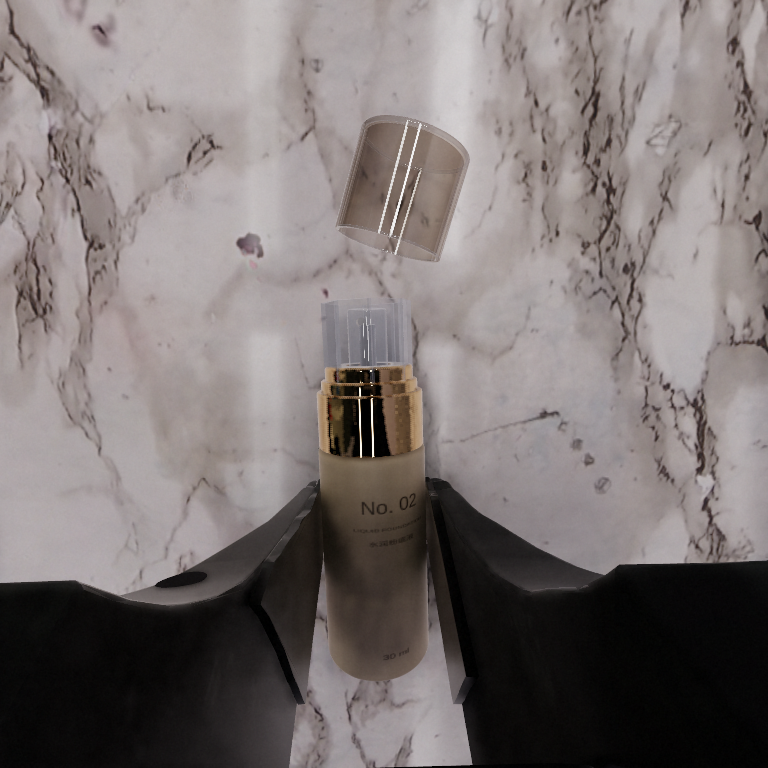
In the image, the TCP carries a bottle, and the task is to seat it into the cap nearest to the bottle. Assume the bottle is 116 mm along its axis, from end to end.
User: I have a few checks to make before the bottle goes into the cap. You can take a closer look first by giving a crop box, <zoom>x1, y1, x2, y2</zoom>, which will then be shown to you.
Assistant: <zoom>130, 80, 600, 550</zoom>
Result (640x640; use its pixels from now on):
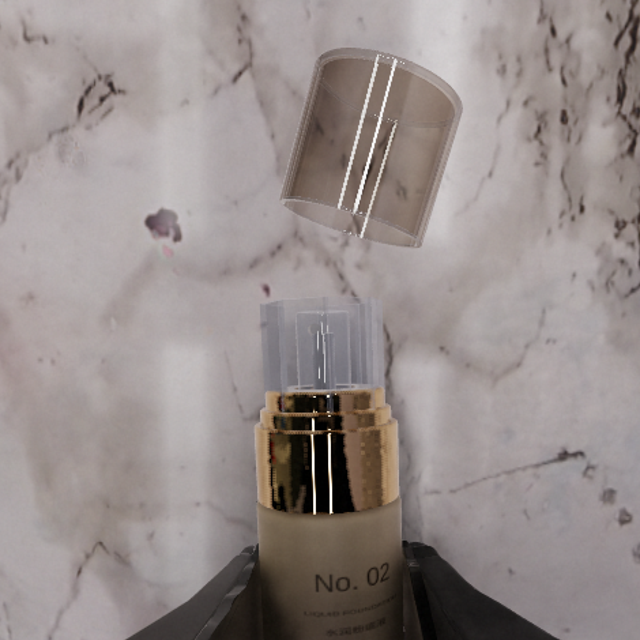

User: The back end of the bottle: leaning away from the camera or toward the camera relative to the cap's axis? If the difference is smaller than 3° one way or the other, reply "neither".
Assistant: Toward

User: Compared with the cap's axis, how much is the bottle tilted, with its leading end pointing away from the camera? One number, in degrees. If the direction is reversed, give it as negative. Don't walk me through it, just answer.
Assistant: 4

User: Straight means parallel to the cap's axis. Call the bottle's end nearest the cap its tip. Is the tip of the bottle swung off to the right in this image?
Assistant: No.

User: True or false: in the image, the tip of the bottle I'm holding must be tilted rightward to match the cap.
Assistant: True
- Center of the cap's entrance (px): (350, 225)
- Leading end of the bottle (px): (321, 301)
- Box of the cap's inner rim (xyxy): [283, 201, 417, 246]
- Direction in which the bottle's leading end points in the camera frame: [-0.03, -0.99, -0.11]

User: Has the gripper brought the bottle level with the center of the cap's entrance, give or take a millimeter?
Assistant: No
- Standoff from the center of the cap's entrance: 18 mm
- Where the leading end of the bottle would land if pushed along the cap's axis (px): (343, 223)
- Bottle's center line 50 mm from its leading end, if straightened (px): (265, 502)
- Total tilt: 19°
